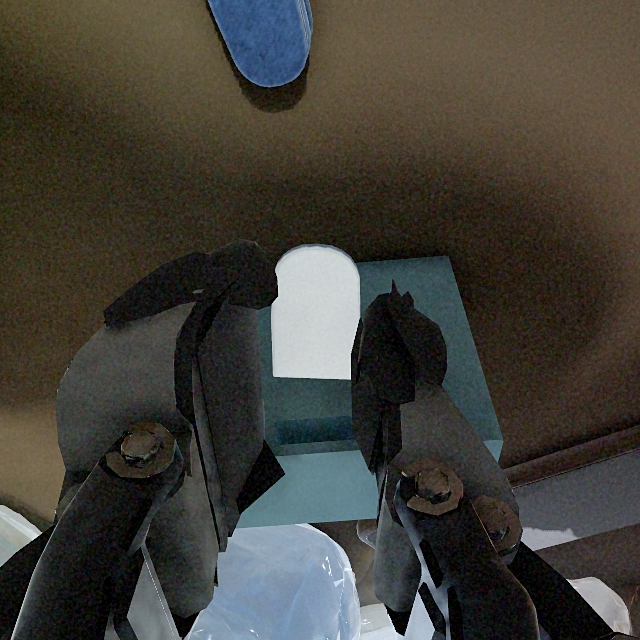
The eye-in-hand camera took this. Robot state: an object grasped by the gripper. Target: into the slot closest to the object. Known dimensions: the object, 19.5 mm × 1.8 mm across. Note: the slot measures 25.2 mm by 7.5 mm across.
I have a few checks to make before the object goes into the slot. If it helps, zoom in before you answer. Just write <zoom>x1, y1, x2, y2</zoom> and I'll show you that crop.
<zoom>150, 170, 480, 500</zoom>
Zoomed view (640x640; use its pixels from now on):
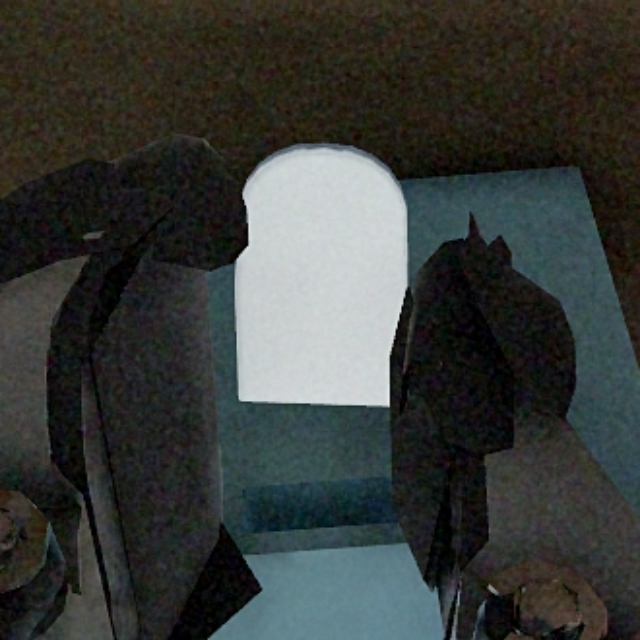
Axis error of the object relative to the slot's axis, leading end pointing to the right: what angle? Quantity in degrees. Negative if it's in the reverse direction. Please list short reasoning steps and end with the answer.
Leading end at [319, 399]
30 mm back along its center line: [323, 202]
If it were straight, that would be at [297, 216]
The difference has a component of 27.5 px to the right
At about 9.65 px/mm, that's 27.5 / 9.65 = 2.8 mm
Its rear end leans asin(2.8 / 30) = 5° that way, so its leading end points to the left
Answer: -5
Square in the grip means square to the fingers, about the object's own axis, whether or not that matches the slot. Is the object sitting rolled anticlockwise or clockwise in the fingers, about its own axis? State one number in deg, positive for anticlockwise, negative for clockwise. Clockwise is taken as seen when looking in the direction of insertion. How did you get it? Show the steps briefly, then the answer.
Across its leading end, its midline runs from [239, 396] to [399, 402]
Square in the fingers, that would run from [239, 396] to [399, 402]
So it's rolled about 0°
Answer: 0
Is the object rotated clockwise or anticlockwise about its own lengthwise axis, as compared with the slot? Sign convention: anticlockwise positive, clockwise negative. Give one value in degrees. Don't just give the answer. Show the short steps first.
Across its leading end, its midline runs from [239, 396] to [399, 402]
Matched to the slot, that would run from [238, 401] to [398, 398]
So it's rolled about 4° clockwise
Answer: -4
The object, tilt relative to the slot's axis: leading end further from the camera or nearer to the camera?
nearer
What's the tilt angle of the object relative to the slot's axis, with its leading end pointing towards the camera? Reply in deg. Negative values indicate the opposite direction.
4
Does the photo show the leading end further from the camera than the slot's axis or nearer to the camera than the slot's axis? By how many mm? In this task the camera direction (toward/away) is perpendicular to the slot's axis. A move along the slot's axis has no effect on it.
nearer, 0.3 mm
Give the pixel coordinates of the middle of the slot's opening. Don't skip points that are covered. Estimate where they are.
[334, 503]
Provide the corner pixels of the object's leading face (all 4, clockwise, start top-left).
[239, 391], [399, 397], [399, 407], [238, 402]
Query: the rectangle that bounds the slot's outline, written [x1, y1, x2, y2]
[241, 473, 429, 534]
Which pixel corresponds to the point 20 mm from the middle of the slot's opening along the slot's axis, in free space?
[323, 411]
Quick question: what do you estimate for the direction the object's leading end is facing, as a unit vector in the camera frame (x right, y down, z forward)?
[-0.02, 0.75, 0.66]
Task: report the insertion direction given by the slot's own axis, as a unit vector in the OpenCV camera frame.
[0.07, 0.69, 0.72]
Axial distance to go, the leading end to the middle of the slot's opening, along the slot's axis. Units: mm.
22.7 mm
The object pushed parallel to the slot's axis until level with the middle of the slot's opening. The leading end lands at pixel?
[331, 505]
